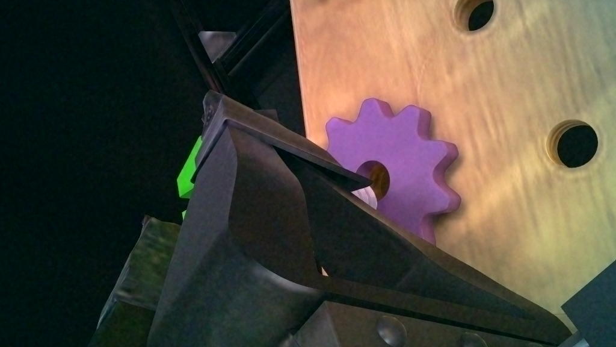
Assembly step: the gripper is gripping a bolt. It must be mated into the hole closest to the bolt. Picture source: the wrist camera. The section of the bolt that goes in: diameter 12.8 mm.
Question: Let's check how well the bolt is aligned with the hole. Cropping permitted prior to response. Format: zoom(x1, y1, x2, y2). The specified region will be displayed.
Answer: zoom(310, 120, 450, 260)
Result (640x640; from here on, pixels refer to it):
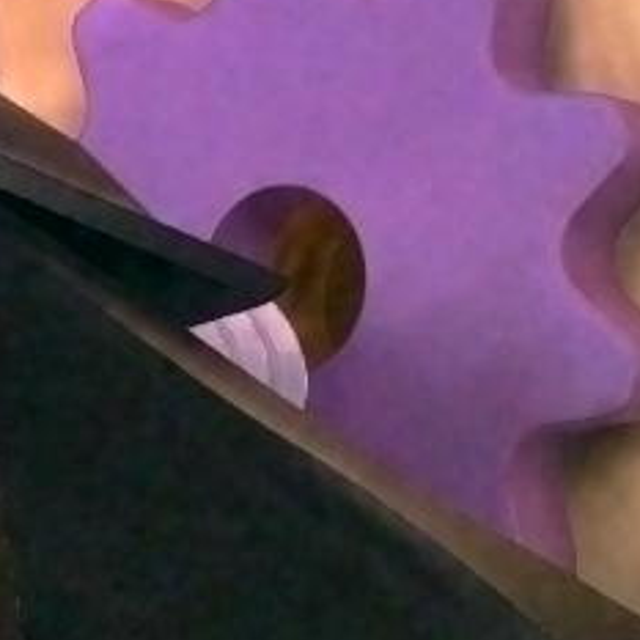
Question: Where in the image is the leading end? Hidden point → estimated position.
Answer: (254, 373)
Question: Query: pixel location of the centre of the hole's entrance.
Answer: (280, 280)
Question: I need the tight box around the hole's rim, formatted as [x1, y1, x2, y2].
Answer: [200, 185, 363, 376]
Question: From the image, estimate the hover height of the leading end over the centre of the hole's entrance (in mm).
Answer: 5 mm
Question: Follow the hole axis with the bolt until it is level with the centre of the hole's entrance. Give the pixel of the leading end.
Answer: (294, 374)
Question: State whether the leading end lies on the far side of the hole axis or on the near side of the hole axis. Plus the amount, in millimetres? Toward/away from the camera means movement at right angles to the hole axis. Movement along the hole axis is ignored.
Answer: near side, 2 mm
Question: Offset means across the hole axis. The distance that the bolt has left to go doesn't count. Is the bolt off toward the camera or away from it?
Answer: toward
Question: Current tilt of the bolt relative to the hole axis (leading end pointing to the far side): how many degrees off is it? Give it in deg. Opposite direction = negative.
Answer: -6.2
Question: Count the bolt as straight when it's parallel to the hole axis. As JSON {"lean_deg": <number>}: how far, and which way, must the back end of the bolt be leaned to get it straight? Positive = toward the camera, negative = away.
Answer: {"lean_deg": 6.2}
